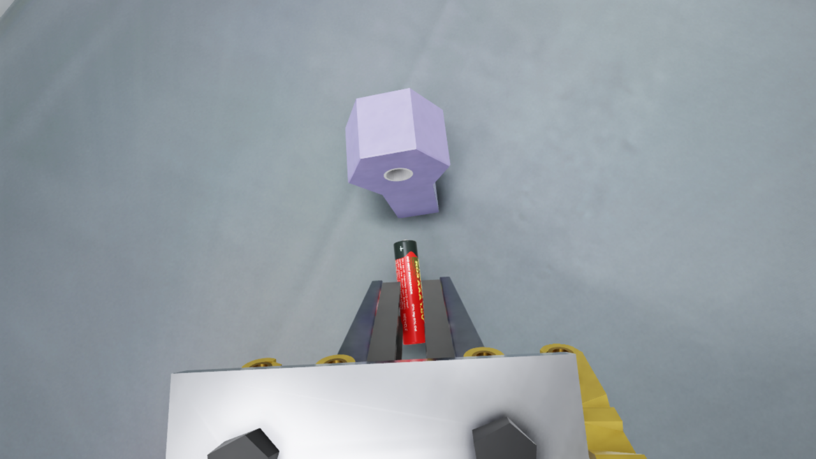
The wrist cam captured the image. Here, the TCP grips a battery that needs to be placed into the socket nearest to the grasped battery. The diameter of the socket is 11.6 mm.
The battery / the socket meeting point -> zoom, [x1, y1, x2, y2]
[310, 150, 510, 350]
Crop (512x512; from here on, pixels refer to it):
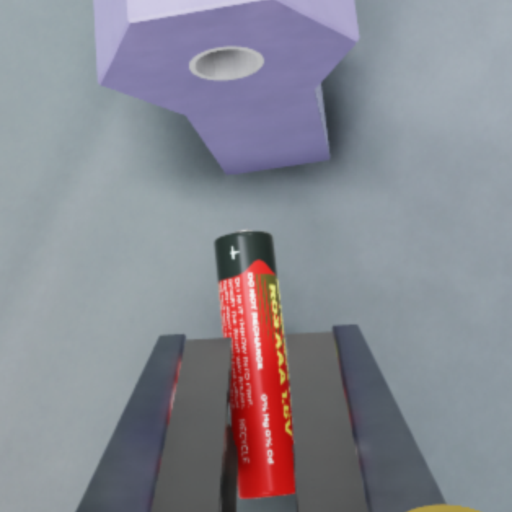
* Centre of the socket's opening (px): x=226, y=63
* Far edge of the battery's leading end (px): x=243, y=238
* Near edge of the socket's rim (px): x=225, y=49
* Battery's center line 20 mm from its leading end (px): x=254, y=347
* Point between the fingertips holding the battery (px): x=262, y=397
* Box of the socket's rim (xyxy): [194, 49, 258, 77]
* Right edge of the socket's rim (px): x=258, y=61
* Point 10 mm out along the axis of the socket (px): x=231, y=114
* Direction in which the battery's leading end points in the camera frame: [-0.10, -0.97, 0.24]
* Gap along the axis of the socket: 32.2 mm
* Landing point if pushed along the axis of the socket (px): x=227, y=62
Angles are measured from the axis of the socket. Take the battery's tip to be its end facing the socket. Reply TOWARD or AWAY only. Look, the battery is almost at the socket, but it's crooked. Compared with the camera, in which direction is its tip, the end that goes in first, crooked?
TOWARD
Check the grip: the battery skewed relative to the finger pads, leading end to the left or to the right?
Left
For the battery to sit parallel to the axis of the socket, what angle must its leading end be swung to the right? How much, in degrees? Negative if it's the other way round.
1
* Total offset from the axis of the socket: 0.4 mm
